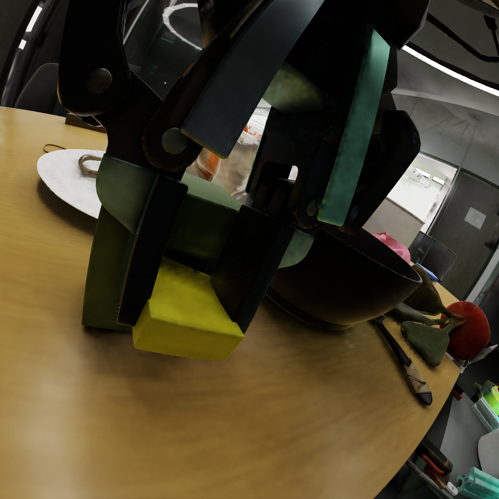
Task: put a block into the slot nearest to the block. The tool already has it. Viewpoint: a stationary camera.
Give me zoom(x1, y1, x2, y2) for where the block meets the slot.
zoom(90, 220, 250, 380)
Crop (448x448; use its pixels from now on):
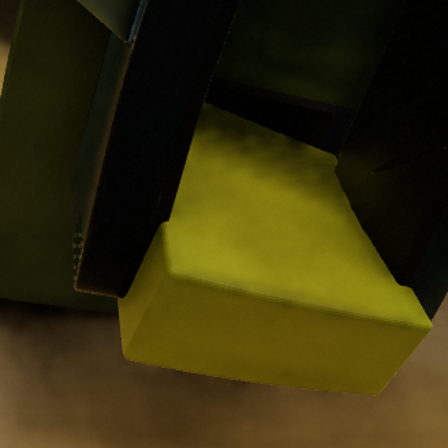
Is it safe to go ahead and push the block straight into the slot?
No. Swing the block's rear end 3.9 degrees away from the camera, pivoting on its leading end. Roll it 10.4 degrees counterclockwise, as seen from its rear end. Then guide it straight in.
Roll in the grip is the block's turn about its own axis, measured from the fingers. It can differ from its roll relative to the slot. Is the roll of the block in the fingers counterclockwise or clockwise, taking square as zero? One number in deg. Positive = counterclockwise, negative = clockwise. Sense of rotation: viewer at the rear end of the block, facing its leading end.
-8.9
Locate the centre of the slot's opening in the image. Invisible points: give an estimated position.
(221, 130)
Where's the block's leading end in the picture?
(226, 152)
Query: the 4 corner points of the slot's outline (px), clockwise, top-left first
(127, 66), (335, 113), (301, 183), (104, 147)
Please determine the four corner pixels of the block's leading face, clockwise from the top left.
(147, 75), (336, 153), (295, 215), (109, 150)
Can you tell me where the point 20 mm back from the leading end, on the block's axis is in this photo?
(259, 257)
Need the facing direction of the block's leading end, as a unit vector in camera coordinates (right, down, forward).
[-0.42, -0.46, 0.78]
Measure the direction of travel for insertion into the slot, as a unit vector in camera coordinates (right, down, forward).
[-0.40, -0.52, 0.75]
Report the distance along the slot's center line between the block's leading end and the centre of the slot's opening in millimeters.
5.4 mm
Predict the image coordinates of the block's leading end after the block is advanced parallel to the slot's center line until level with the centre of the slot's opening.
(220, 128)
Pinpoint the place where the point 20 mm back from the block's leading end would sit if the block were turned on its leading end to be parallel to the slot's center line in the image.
(258, 267)
